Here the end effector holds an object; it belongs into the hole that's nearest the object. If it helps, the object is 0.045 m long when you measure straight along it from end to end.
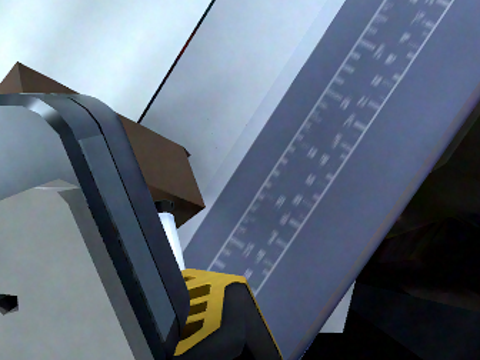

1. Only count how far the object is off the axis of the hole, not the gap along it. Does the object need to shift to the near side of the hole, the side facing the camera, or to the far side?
far
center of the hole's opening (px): [159, 208]
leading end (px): [162, 218]
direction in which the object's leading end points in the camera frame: [-0.15, -0.86, 0.49]
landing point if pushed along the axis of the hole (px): [157, 202]
